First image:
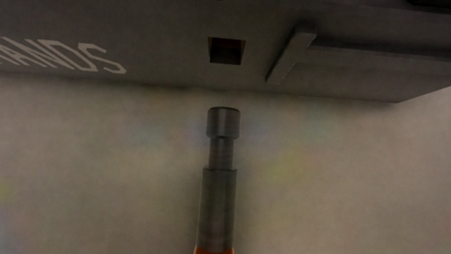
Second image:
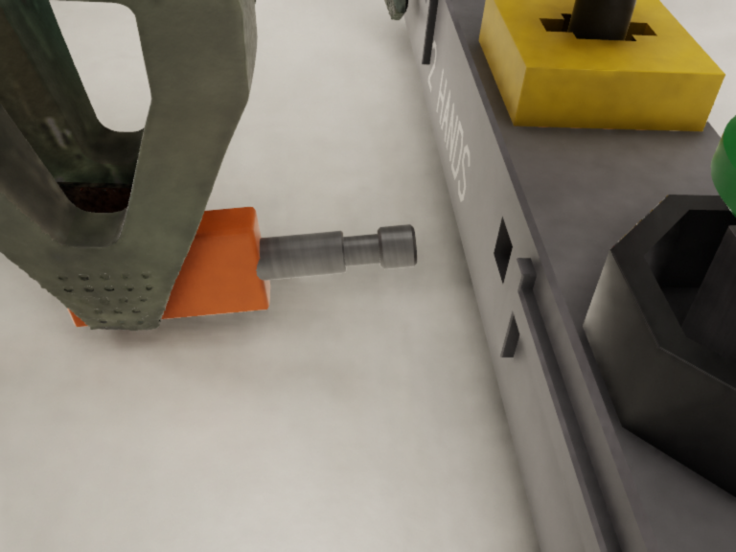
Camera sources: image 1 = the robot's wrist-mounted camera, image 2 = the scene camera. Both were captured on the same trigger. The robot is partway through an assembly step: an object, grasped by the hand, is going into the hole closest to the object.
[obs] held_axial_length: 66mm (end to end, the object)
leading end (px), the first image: [224, 110]
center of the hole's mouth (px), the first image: [225, 52]
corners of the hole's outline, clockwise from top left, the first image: [207, 36], [246, 40], [240, 65], [209, 62]
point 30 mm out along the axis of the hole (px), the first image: [218, 165]
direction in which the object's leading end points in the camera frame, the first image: [0.07, -0.99, 0.10]
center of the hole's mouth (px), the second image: [502, 250]
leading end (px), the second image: [415, 245]
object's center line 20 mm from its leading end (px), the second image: [308, 255]
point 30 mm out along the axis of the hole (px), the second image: [345, 249]
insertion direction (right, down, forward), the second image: [1.00, 0.00, 0.09]
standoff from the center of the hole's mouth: 17.1 mm
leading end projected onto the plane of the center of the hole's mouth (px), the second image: [505, 245]
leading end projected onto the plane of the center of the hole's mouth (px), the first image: [228, 48]

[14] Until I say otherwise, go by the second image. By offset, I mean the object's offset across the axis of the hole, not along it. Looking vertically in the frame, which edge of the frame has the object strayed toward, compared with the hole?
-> The top edge

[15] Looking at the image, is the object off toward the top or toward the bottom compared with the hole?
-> It's off toward the top of the image.

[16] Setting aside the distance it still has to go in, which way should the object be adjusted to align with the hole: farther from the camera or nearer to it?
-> Farther

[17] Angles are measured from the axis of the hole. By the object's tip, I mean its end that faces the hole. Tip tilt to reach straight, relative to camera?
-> 5° away from the camera.
